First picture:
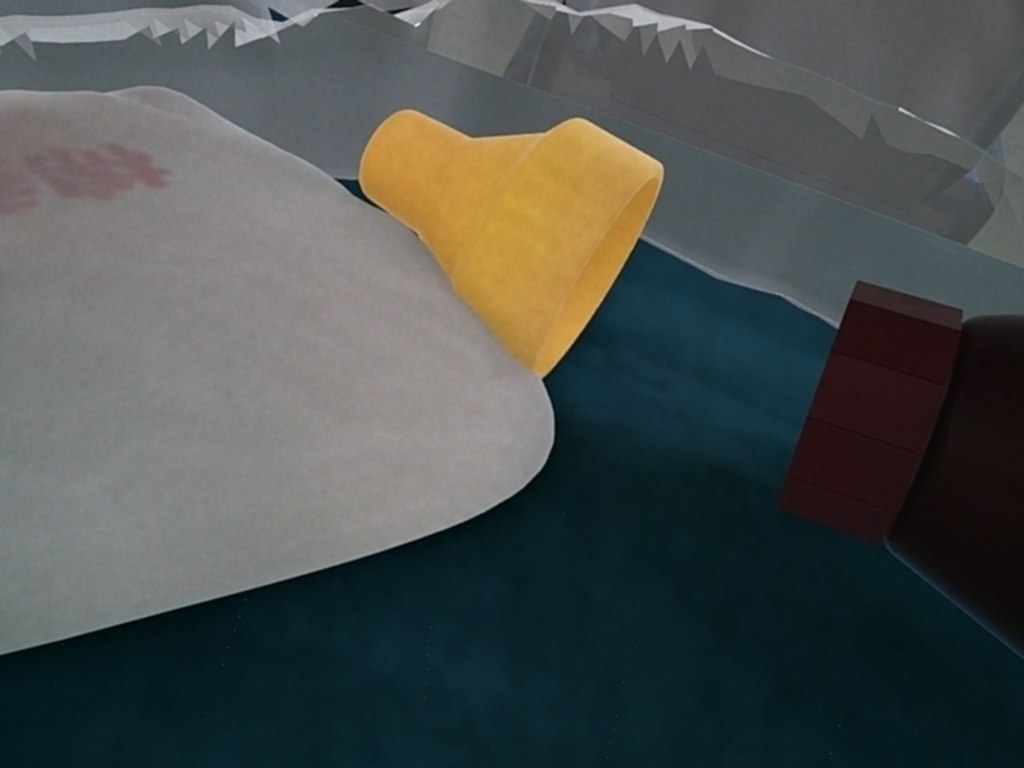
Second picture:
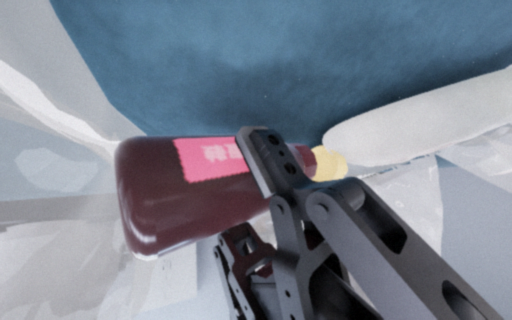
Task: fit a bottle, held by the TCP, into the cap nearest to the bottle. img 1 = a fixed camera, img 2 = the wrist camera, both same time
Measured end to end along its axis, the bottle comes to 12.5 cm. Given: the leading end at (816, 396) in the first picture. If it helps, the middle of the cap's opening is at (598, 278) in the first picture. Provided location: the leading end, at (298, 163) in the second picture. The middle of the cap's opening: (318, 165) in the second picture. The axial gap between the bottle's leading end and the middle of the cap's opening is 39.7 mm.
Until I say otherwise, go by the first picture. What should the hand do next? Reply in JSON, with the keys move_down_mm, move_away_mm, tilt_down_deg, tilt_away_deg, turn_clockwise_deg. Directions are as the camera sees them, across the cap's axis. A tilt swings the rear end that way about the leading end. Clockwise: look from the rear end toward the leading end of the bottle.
{"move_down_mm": 1.8, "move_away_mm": 8.3, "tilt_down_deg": 13, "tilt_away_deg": 7, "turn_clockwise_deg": 0}
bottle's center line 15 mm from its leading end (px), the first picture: (915, 429)
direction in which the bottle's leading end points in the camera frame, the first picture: [-0.90, -0.32, 0.31]
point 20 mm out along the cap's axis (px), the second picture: (306, 162)
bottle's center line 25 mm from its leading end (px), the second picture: (279, 167)
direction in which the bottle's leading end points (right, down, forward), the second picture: [0.78, -0.12, 0.62]
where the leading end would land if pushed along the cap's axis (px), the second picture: (325, 168)
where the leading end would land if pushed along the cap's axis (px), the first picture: (597, 265)

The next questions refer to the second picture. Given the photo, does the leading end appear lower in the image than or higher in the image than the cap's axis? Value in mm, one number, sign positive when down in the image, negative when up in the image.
2

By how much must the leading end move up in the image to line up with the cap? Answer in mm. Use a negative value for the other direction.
2

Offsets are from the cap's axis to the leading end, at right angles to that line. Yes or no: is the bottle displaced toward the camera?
Yes

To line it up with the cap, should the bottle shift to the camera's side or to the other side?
the other side
